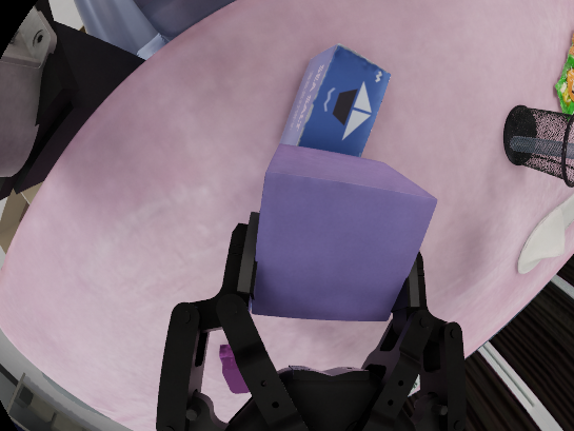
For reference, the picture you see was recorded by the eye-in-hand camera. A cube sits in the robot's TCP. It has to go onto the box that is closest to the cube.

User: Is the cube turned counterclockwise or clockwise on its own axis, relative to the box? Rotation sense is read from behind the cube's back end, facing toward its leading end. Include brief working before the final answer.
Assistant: Across its leading end, its midline runs from [269, 195] to [370, 211]
Matched to the box, that would run from [270, 189] to [368, 217]
So it's rolled about 7° counterclockwise
Answer: Counterclockwise

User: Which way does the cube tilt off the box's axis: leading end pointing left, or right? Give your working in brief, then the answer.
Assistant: Leading end at [321, 203]
50 mm back along its center line: [331, 240]
If it were straight, that would be at [345, 235]
The difference has a component of 14.2 px left
At about 2.0 px/mm, that's 14.2 / 2.0 = 7.1 mm
Its back end leans asin(7.1 / 50) = 8° that way, so its leading end points right
Answer: Right

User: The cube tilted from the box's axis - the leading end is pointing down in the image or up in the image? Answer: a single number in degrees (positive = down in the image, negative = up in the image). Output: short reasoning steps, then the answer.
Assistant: Leading end at [321, 203]
50 mm back along its center line: [331, 240]
If it were straight, that would be at [345, 235]
The difference has a component of 3.5 px down in the image
At about 1.86 px/mm, that's 3.5 / 1.86 = 1.9 mm
Its back end leans asin(1.9 / 50) = 2° that way, so its leading end points up in the image
Answer: -2

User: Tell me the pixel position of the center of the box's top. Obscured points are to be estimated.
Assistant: [312, 196]

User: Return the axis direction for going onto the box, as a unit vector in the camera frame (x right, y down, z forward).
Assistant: [-0.27, -0.40, 0.87]

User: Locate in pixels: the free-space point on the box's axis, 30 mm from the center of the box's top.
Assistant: [323, 211]

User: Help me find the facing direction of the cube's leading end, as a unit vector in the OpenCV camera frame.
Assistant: [-0.13, -0.45, 0.88]

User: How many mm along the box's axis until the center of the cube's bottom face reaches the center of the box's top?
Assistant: 10.2 mm

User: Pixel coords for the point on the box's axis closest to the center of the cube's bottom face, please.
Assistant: [316, 201]

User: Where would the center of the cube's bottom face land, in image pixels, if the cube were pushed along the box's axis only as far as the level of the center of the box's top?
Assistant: [318, 198]
